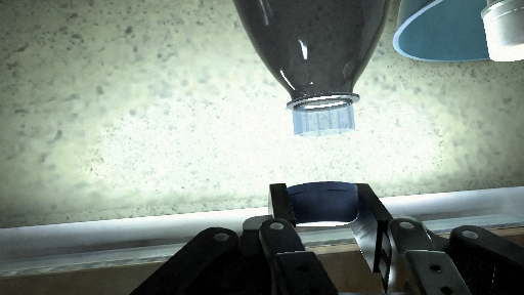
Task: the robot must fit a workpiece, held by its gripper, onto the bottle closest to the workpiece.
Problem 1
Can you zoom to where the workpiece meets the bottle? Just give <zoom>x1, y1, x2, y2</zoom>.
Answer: <zoom>210, 120, 350, 260</zoom>
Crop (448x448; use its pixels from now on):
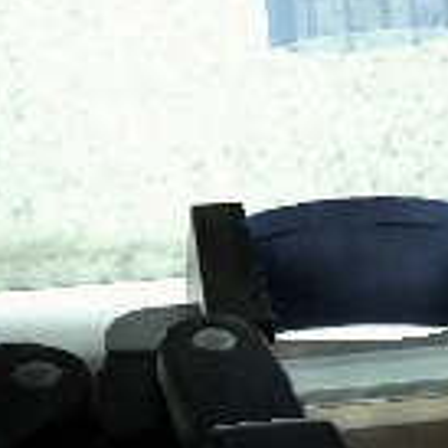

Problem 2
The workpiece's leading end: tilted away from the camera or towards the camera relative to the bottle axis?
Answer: Away

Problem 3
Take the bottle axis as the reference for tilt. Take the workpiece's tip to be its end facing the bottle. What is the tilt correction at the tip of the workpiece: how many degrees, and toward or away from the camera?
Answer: 12.3° toward the camera

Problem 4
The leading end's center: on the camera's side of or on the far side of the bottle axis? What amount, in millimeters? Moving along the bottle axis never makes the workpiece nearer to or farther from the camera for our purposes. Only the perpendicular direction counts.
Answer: Can't tell exactly from this view: somewhere between 6.0 mm to the camera's side and 11.0 mm to the far side. I'd look again from closer, or from another side.

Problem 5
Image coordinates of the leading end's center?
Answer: (350, 220)

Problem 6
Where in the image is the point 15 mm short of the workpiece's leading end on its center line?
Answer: (359, 331)

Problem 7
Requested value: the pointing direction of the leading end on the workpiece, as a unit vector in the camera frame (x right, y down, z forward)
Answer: [-0.03, -0.96, 0.29]

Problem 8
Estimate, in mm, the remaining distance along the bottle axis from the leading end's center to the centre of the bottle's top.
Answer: 23.9 mm

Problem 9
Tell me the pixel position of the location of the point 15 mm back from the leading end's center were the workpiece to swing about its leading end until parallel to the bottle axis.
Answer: (359, 330)

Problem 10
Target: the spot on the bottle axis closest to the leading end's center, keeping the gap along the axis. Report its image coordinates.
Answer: (383, 218)

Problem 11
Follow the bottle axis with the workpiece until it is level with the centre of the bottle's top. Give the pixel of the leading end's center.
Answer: (336, 47)
